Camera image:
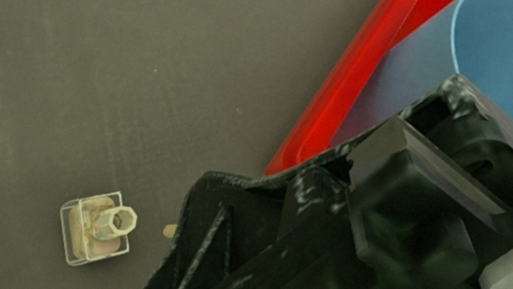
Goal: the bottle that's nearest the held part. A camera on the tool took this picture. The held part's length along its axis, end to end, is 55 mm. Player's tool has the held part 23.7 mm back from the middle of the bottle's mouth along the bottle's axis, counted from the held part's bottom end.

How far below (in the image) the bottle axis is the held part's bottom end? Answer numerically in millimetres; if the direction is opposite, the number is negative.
8.2
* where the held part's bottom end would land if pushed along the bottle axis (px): [144, 236]
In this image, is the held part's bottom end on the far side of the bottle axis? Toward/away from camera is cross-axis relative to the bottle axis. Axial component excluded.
yes
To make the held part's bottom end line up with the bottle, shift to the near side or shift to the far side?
near side
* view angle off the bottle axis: 17°
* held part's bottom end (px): [165, 232]
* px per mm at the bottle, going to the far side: 2.6
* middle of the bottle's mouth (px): [123, 220]
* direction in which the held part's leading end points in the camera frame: [-0.65, 0.30, 0.70]
